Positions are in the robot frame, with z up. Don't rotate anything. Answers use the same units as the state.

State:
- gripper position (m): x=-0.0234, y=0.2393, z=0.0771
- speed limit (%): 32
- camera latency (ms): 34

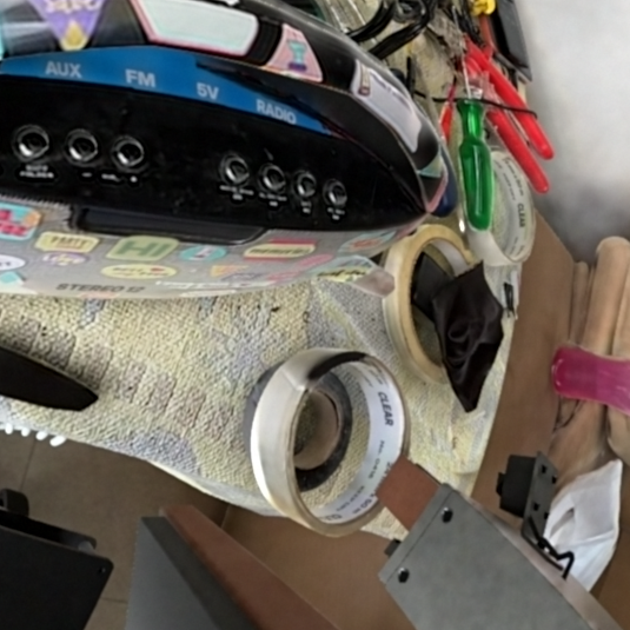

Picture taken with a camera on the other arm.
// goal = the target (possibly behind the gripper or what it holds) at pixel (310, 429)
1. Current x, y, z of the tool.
x=-0.0234, y=0.2393, z=0.0771

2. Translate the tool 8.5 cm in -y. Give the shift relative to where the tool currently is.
x=0.0000, y=-0.0850, z=0.0000
